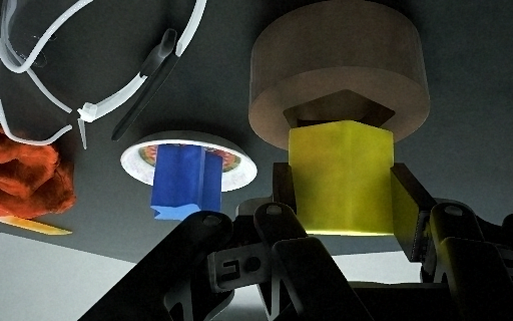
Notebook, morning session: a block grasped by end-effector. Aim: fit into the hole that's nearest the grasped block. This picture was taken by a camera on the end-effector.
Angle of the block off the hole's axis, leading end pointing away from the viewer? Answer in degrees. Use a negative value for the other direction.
-12

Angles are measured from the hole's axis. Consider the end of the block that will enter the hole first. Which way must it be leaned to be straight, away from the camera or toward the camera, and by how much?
Away from the camera, 12°

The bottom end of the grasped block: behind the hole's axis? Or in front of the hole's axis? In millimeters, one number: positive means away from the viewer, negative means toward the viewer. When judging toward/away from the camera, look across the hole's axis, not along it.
-2.4

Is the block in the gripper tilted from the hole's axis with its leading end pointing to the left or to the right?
right

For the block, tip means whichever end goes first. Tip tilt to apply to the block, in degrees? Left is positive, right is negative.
+3°

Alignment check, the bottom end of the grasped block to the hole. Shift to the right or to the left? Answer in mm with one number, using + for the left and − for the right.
0.5
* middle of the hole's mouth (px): (336, 120)
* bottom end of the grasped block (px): (338, 134)
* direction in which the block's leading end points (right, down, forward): [0.04, -0.98, 0.20]
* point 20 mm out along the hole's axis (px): (338, 164)
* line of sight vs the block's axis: 75°
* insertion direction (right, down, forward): [0.03, -0.92, 0.40]
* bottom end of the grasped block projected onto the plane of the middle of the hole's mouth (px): (337, 117)
